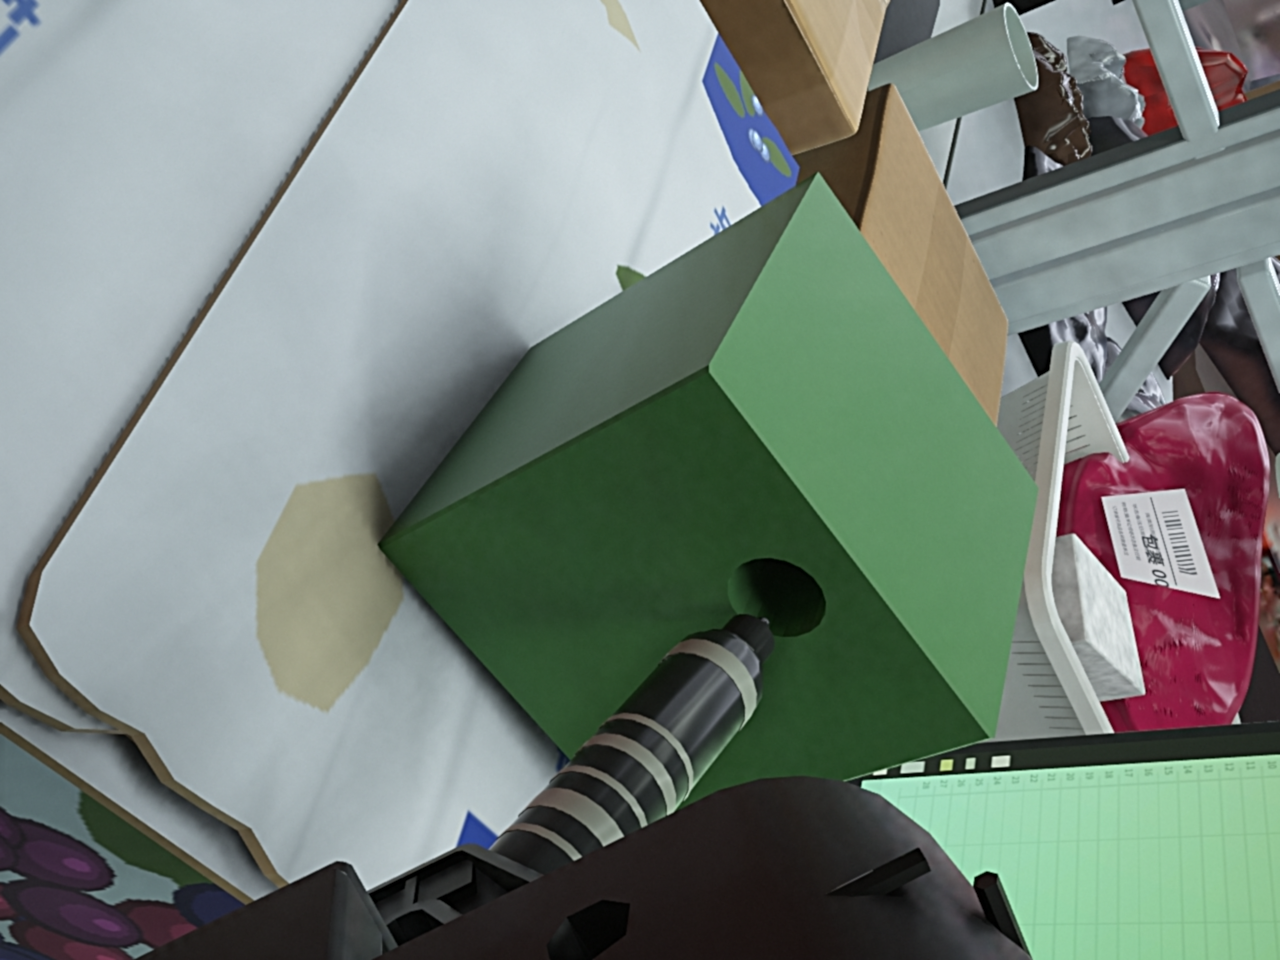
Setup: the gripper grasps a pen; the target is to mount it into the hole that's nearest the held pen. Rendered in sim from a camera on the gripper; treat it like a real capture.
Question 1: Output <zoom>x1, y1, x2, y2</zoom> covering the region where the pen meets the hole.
<zoom>450, 460, 950, 960</zoom>
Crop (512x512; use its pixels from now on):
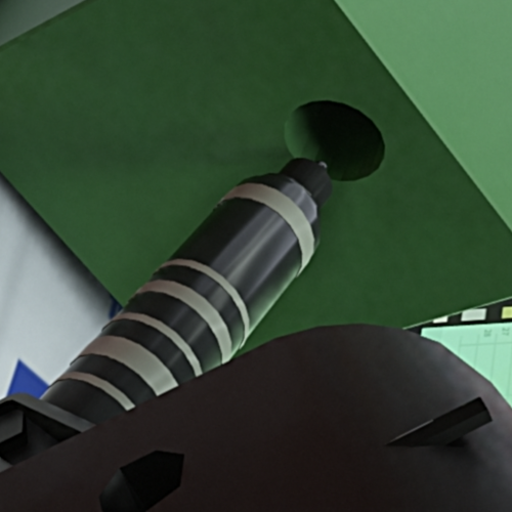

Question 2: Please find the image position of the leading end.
(322, 164)

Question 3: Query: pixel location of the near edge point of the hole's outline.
(348, 104)

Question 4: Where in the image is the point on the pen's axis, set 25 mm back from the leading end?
(226, 275)

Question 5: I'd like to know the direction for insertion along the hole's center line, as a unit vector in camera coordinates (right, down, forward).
[0.32, -0.56, 0.76]

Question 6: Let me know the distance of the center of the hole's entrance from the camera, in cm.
18.2 cm

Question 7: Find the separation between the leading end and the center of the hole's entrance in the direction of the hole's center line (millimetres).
1.9

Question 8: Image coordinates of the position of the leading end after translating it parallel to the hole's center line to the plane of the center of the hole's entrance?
(326, 154)

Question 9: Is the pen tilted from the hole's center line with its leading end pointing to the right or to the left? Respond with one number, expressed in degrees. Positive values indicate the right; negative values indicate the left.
+13

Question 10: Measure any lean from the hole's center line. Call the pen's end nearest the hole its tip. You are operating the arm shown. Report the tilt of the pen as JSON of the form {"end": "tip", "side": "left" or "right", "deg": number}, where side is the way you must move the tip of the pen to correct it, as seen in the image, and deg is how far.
{"end": "tip", "side": "left", "deg": 13}

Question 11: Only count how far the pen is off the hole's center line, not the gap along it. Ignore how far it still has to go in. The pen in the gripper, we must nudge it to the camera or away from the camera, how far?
To the camera, 2.6 mm.

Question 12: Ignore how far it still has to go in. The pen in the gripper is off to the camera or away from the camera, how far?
Away from the camera, 2.6 mm.

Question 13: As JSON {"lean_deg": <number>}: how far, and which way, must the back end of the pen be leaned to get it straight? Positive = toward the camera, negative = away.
{"lean_deg": -2}

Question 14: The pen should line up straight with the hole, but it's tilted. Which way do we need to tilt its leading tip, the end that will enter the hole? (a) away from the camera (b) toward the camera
b
